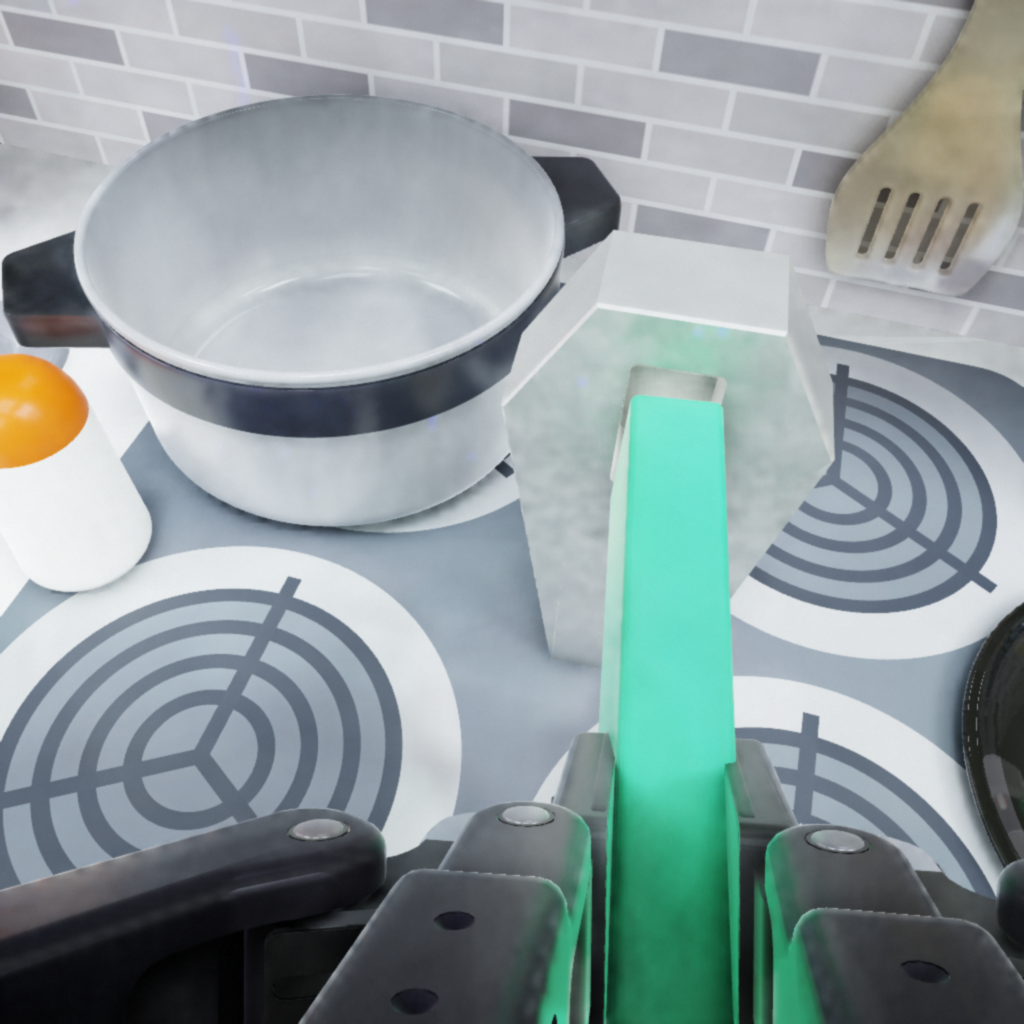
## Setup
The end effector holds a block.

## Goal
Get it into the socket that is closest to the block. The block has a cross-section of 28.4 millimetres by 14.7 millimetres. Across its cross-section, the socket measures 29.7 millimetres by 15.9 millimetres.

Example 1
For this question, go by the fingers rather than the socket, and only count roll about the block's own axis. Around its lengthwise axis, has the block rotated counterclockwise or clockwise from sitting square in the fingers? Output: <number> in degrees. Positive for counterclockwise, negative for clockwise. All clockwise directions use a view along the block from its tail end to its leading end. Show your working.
Across its leading end, its midline runs from [619, 446] to [706, 455]
Square in the fingers, that would run from [619, 451] to [707, 451]
So it's rolled about 9° clockwise
=> -9

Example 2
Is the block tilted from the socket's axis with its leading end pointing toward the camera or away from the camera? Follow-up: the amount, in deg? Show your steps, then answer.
If it were straight, the block would be seen about 46° from end-on
It's seen about 51° from end-on
Its tail end leans 51 - 46 = 5° away from the camera, so its leading end points toward the camera
=> Toward, 5°

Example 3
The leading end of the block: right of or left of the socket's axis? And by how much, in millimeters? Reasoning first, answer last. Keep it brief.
Leading end at [663, 451], socket at [664, 434]
Gap along the axis ≈ 4.1 mm
Pushed straight in, it lands at [665, 434]
Its miss has a component of 1.0 px right
Scale that way ≈ 5.84 px/mm
Offset = 1.0 / 5.84 = 0.2 mm
=> Right, 0.2 mm

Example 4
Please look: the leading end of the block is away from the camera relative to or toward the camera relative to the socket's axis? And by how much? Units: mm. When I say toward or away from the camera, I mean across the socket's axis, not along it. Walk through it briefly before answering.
Leading end at [663, 451], socket at [664, 434]
Gap along the axis ≈ 4.1 mm
Pushed straight in, it lands at [665, 434]
Its miss has a component of 0.1 px toward the camera
Scale that way ≈ 4.08 px/mm
Offset = 0.1 / 4.08 = 0.0 mm
=> 0.0 mm

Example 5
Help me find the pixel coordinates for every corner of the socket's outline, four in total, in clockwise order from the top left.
[630, 362], [728, 378], [694, 496], [609, 481]

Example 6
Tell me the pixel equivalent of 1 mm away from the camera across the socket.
4.1

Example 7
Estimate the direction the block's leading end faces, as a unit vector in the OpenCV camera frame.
[0.10, -0.81, 0.57]
